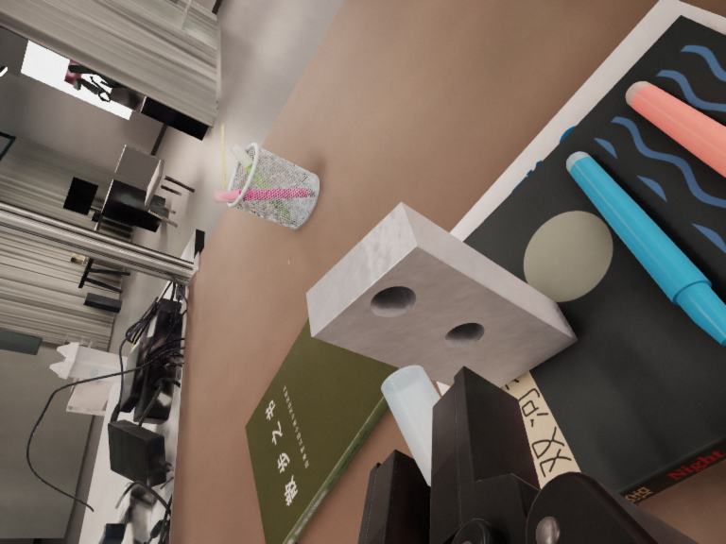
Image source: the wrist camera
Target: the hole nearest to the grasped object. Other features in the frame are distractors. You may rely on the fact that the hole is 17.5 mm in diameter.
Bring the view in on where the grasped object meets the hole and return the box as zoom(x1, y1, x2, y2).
zoom(260, 280, 470, 490)
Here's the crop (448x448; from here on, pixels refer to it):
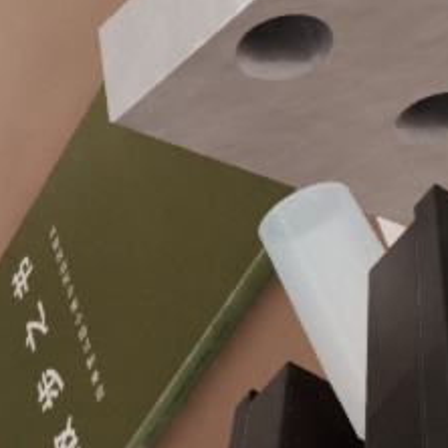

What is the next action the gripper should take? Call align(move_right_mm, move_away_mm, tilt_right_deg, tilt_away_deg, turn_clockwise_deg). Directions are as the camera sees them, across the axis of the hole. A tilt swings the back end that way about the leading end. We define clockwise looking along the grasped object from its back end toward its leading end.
align(3.9, -0.4, -12, -3, 0)

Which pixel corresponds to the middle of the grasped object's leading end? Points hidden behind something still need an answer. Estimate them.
(304, 213)

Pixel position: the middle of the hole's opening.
(284, 48)

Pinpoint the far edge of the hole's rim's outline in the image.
(291, 77)

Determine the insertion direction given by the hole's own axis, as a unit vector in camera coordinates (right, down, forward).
[-0.17, -0.71, 0.68]

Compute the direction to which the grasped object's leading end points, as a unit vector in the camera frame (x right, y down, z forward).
[-0.39, -0.68, 0.63]

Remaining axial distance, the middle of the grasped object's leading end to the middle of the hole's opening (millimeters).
32 mm

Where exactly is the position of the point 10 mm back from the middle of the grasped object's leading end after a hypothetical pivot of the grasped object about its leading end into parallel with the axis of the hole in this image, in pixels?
(320, 273)

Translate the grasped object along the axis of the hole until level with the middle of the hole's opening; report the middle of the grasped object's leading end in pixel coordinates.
(262, 55)

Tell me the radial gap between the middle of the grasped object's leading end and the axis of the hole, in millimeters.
4
